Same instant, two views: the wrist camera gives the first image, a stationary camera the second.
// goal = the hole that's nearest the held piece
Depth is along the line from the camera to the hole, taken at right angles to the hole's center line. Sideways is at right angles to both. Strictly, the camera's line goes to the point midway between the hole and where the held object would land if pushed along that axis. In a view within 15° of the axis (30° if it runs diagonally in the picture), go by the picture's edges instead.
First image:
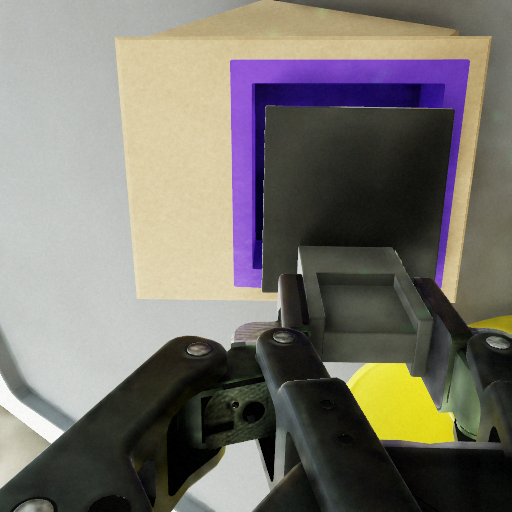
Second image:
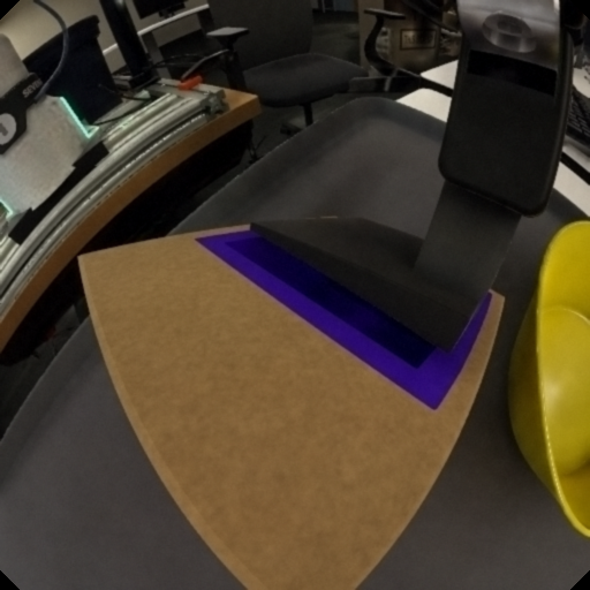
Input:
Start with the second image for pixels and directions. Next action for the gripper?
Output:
Swing the held piece's back end 2 degrees to the left, pivoting on its leading end. Shift the held piece 5.8 mm to the left. Then push it straight in.
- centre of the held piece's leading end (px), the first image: x=351, y=201
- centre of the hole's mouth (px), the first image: x=342, y=182
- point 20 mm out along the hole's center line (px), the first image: x=349, y=198
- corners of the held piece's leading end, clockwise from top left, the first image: x=265, y=105, x=452, y=108, x=427, y=285, x=261, y=282
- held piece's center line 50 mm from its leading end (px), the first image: x=380, y=260
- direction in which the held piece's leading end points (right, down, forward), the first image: [0.01, -0.39, 0.92]
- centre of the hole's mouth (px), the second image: x=365, y=266
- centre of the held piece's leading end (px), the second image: x=387, y=260
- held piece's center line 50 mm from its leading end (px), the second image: x=435, y=99
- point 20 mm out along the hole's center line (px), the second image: x=383, y=204
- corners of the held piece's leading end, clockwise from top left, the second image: x=248, y=229, x=359, y=222, x=488, y=289, x=448, y=356
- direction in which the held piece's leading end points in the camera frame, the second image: [-0.20, 0.84, 0.50]
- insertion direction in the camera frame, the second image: [-0.16, 0.85, 0.50]
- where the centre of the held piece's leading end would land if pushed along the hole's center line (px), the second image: x=383, y=272
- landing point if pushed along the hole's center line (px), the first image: x=349, y=197
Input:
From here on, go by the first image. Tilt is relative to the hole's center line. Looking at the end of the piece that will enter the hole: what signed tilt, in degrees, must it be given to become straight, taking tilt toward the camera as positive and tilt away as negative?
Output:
-2°
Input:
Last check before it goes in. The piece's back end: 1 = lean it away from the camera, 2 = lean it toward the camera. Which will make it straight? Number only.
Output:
2
